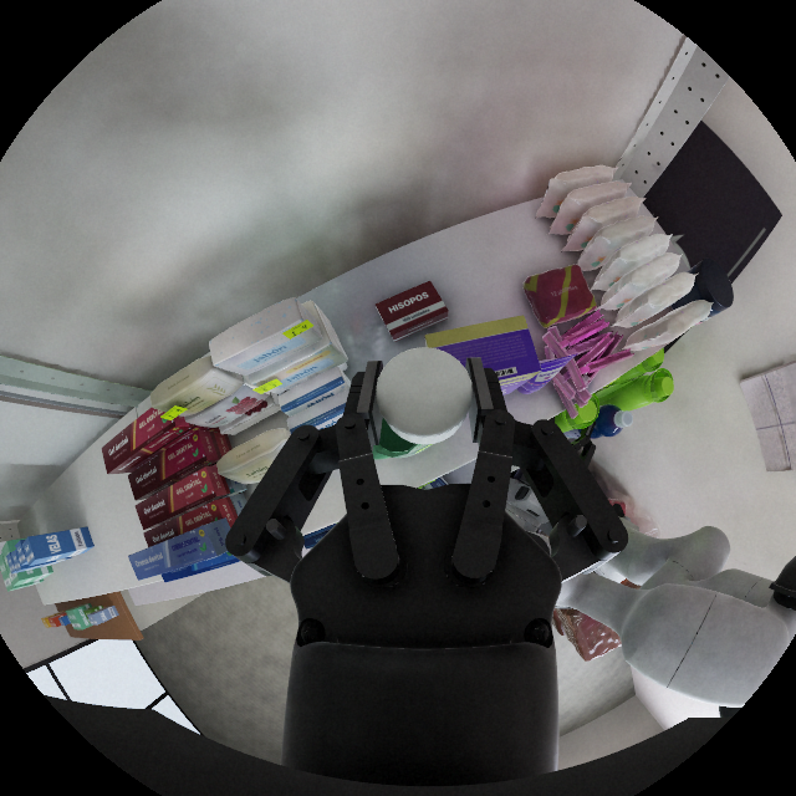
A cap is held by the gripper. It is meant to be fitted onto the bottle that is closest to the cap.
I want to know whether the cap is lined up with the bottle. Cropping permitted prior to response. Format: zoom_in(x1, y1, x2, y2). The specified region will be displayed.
zoom_in(350, 340, 530, 520)
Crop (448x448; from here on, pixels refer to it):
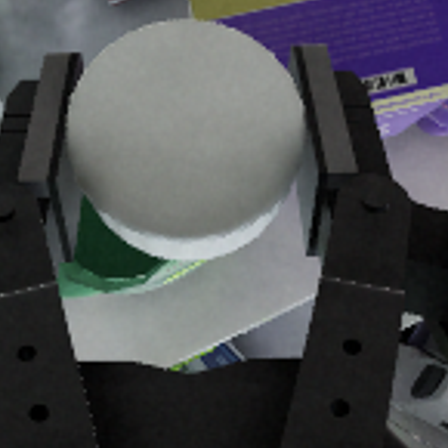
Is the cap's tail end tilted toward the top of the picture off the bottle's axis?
yes
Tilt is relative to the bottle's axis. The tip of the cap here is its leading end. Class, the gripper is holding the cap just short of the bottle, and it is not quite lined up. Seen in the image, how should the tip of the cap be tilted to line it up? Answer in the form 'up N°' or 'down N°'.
up 5°
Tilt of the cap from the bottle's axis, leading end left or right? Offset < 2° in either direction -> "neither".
neither
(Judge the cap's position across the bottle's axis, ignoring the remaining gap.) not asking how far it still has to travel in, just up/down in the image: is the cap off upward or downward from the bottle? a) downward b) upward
b
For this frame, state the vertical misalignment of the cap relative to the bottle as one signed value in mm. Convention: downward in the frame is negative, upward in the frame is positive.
+10.2 mm
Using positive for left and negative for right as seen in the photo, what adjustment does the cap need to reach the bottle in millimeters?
+19.9 mm
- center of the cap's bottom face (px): (188, 164)
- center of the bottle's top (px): (108, 217)
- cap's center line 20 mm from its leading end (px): (187, 144)
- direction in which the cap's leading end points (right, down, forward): [0.09, 0.21, 0.97]
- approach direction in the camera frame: [0.09, 0.13, 0.99]
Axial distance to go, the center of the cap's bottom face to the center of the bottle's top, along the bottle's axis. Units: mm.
Can't tell exactly when looking along the axis: probably 24 to 45 mm. A side view would help.
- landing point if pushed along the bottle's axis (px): (189, 175)
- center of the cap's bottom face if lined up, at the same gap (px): (94, 213)
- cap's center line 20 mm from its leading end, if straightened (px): (186, 153)
